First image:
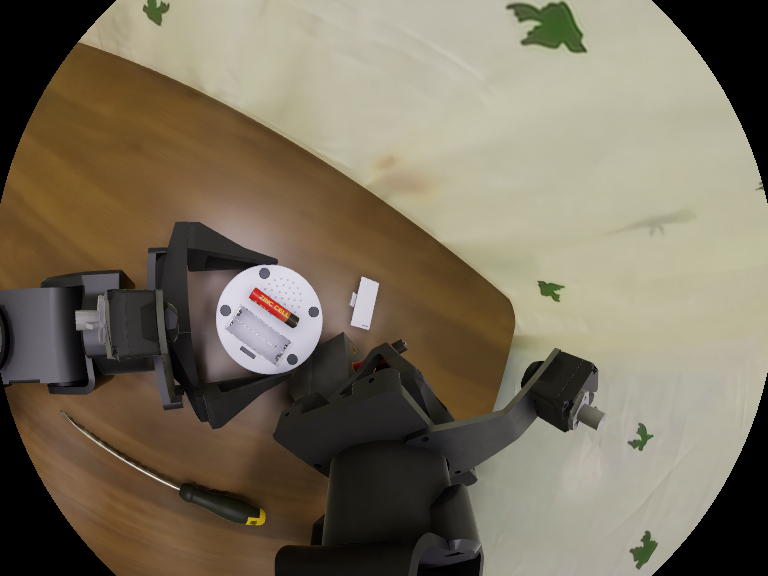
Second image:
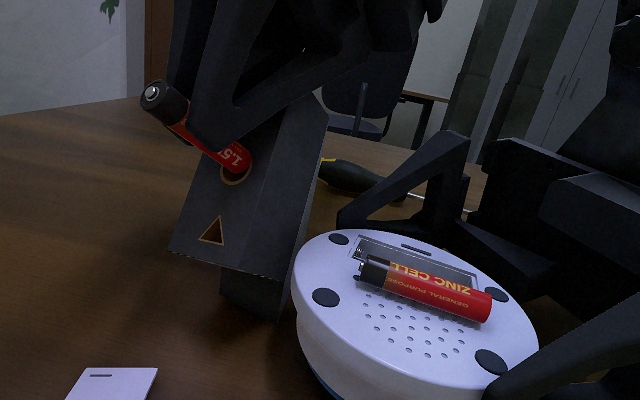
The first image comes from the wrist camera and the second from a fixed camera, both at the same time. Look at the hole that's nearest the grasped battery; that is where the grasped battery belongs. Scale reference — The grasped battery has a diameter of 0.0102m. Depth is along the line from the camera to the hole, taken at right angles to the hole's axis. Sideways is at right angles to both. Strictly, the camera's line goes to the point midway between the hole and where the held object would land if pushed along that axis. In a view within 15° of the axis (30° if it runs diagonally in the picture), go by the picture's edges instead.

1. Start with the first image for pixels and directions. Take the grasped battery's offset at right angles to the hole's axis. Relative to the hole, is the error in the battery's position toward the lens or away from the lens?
Toward the lens
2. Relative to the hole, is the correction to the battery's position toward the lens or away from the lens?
Away from the lens
